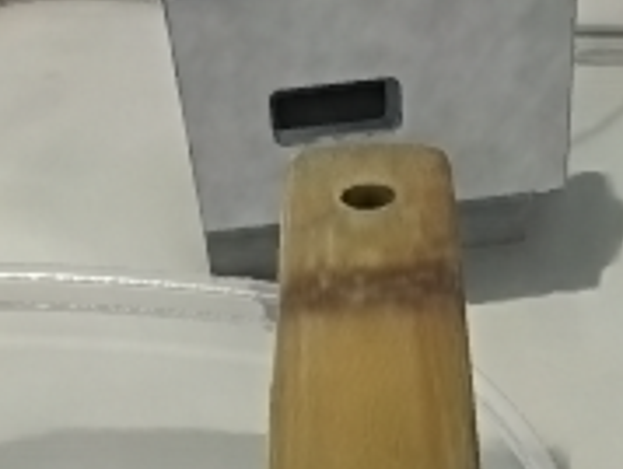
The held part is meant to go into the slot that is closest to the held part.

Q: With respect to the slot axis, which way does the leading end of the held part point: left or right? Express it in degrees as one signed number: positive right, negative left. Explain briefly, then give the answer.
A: Leading end at (367, 164)
50 mm back along its center line: (370, 346)
If it were straight, that would be at (441, 258)
The difference has a component of 66.4 px left
At about 8.11 px/mm, that's 66.4 / 8.11 = 8.2 mm
Its tail end leans asin(8.2 / 50) = 9° that way, so its leading end points right
Answer: 9
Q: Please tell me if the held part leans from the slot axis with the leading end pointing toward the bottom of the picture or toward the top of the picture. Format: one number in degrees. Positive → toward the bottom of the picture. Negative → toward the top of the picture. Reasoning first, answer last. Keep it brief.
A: Leading end at (367, 164)
50 mm back along its center line: (370, 346)
If it were straight, that would be at (441, 258)
The difference has a component of 88.6 px toward the bottom of the picture
At about 8.57 px/mm, that's 88.6 / 8.57 = 10.3 mm
Its tail end leans asin(10.3 / 50) = 12° that way, so its leading end points toward the top of the picture
Answer: -12
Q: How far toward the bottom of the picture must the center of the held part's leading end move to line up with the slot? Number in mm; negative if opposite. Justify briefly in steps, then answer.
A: Leading end at (367, 164), slot at (336, 112)
Gap along the axis ≈ 57.4 mm
Pushed straight in, it lands at (318, 101)
Its miss has a component of 12.1 px toward the top of the picture
Scale that way ≈ 5.84 px/mm
Offset = 12.1 / 5.84 = 2.1 mm
Answer: 2.1
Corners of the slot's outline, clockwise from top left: (267, 91), (400, 76), (403, 133), (274, 148)
